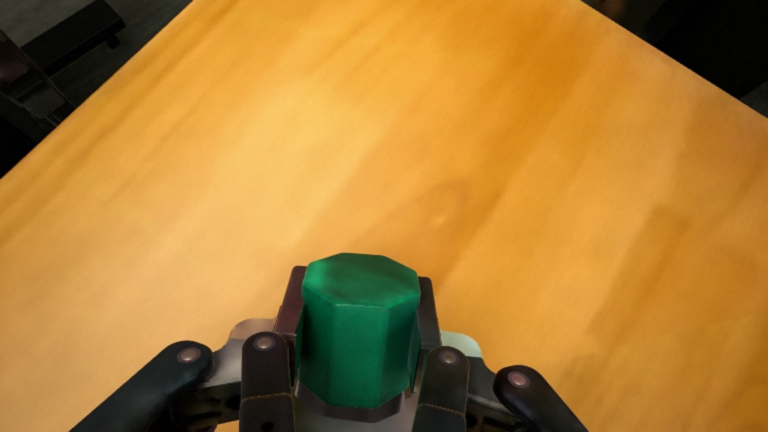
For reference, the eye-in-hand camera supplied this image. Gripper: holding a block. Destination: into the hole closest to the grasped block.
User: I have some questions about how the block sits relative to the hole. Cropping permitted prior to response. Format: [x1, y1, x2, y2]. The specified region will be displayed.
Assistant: [240, 202, 470, 432]
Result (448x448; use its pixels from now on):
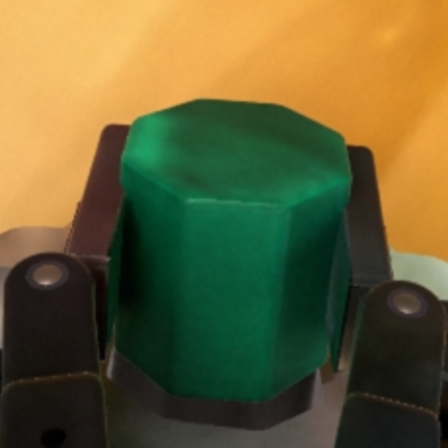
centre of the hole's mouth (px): (216, 366)
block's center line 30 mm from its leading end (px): (235, 184)
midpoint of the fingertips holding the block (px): (234, 174)
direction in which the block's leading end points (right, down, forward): [-0.09, 0.94, 0.34]
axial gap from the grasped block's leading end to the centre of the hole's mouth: 7 mm
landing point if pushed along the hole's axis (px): (216, 366)

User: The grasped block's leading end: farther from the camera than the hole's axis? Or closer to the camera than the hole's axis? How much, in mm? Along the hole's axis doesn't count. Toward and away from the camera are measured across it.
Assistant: 0 mm

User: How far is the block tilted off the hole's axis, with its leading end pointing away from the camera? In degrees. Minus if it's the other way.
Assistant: 11.6

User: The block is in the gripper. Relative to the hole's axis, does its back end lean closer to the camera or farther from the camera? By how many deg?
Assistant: closer, 11.6 deg

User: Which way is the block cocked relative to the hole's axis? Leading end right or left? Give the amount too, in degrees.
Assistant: right, 3.1 deg

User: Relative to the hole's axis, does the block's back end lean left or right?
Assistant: left

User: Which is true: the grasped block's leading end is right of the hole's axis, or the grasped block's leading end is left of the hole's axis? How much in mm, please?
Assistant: 0 mm

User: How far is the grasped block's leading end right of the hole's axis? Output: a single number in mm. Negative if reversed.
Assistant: 0
